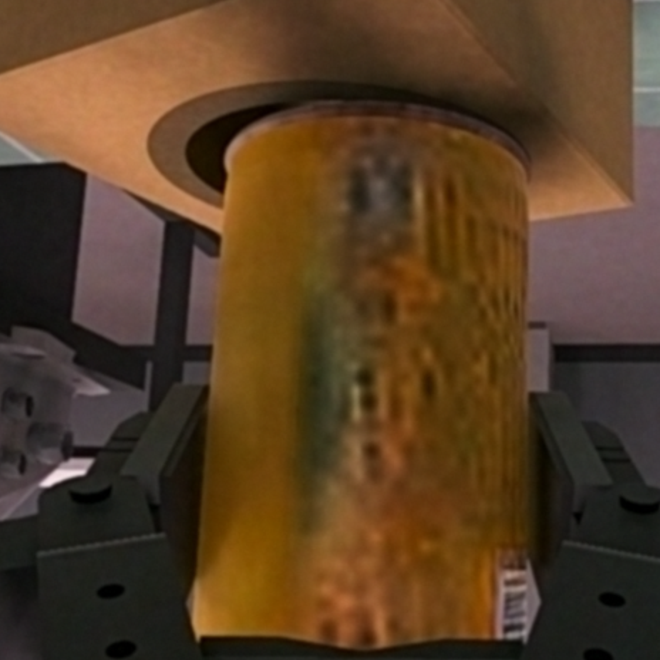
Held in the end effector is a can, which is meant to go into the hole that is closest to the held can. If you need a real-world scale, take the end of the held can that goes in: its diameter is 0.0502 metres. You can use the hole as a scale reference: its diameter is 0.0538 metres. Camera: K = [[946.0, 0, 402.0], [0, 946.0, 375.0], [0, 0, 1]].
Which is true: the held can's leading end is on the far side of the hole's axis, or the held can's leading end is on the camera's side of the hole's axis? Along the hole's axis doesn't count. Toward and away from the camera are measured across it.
camera's side

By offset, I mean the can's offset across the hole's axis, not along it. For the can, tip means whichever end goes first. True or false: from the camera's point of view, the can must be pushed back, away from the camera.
True

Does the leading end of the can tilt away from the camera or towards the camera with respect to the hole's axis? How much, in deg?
towards, 0.1°

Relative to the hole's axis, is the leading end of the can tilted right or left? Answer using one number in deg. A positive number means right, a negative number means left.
-0.4
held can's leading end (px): [378, 169]
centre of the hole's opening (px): [341, 171]
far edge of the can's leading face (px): [373, 220]
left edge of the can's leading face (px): [226, 160]
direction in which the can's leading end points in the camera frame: [0.03, -0.98, 0.18]
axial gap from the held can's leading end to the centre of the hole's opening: 2.9 mm
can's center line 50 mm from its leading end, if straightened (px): [364, 471]
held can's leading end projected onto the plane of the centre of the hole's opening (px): [379, 152]
